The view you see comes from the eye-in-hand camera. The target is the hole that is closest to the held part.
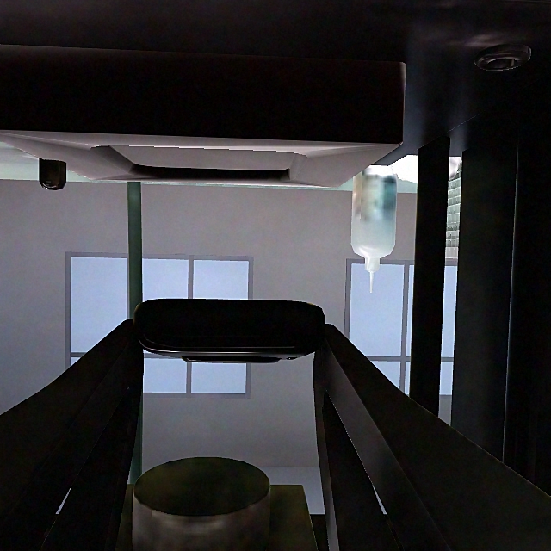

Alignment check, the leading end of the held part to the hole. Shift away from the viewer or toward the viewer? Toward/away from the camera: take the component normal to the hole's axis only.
Away
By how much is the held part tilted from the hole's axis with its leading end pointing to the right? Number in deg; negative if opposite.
+1
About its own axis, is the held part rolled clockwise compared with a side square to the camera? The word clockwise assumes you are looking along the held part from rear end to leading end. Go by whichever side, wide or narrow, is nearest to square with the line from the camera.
No
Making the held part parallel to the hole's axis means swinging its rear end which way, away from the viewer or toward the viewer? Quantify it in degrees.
Away, 13°
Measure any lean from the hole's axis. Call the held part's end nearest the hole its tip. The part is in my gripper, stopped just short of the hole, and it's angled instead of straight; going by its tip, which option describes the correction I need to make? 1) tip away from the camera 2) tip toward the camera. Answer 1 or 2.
2
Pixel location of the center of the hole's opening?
(207, 166)
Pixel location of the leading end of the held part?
(232, 311)
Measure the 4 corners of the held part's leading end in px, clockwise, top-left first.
(126, 296), (330, 300), (305, 322), (162, 319)
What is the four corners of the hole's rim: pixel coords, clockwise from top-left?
(78, 144), (312, 152), (292, 182), (133, 177)
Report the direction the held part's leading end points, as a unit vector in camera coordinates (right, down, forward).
[0.01, -0.98, 0.18]
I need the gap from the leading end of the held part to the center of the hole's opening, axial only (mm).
34.9 mm
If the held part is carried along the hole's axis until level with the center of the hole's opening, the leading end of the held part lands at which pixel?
(235, 157)
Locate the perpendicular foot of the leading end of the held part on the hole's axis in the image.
(204, 303)
